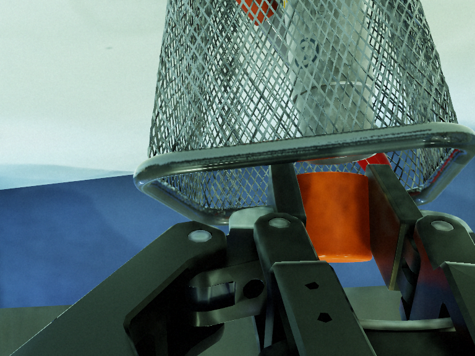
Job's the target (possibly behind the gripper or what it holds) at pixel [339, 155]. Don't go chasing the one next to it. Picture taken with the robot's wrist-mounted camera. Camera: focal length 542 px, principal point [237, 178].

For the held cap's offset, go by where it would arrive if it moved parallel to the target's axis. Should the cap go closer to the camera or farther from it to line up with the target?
Closer
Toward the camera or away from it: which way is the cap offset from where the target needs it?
Away
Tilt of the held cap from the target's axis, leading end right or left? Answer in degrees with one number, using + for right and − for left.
5
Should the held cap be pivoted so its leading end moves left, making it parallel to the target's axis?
yes
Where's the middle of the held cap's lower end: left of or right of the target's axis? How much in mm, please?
left, 5.1 mm
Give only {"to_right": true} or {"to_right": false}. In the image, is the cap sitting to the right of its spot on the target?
{"to_right": false}
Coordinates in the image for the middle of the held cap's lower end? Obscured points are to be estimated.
[326, 180]
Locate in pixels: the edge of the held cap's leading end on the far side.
[327, 188]
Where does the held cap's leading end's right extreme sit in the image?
[370, 179]
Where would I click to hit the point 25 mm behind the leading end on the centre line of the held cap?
[327, 259]
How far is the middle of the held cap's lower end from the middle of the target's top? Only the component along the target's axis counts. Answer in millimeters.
7.1 mm
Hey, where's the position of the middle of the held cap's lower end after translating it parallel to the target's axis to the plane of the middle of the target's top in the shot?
[323, 158]
